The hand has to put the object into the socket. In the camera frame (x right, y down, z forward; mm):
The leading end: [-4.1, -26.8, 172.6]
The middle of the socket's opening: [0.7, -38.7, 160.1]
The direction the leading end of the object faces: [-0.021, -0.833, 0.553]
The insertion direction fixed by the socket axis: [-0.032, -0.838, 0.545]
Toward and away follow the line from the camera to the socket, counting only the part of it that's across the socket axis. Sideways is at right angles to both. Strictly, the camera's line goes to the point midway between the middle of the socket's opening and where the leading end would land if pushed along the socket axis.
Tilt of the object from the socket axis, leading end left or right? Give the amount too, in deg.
0.6° right
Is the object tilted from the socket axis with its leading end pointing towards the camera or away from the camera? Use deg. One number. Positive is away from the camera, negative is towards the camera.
0.5
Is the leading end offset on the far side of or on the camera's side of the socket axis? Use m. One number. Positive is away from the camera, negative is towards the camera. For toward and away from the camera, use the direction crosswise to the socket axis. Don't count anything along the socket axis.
0.017
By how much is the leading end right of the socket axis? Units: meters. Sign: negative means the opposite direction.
-0.005
